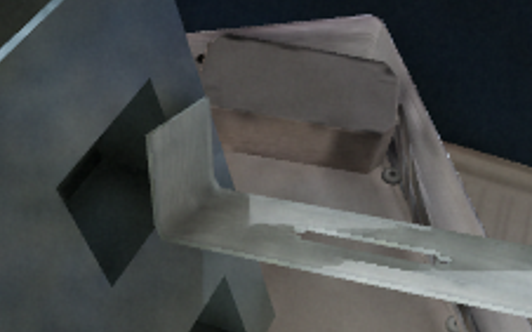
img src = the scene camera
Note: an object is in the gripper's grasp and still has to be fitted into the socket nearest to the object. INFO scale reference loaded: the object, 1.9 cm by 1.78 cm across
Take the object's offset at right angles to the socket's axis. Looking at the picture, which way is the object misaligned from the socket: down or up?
Up

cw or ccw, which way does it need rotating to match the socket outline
ccw

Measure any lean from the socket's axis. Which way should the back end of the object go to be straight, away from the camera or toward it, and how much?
Toward the camera, 4 degrees.

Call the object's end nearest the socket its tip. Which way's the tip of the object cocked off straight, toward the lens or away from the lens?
Toward

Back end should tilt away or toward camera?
toward

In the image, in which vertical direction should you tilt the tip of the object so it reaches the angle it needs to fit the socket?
Up

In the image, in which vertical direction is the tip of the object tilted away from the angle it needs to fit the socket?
Down

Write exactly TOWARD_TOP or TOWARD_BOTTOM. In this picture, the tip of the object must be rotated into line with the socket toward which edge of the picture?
TOWARD_TOP

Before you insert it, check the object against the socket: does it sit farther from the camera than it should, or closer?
Farther
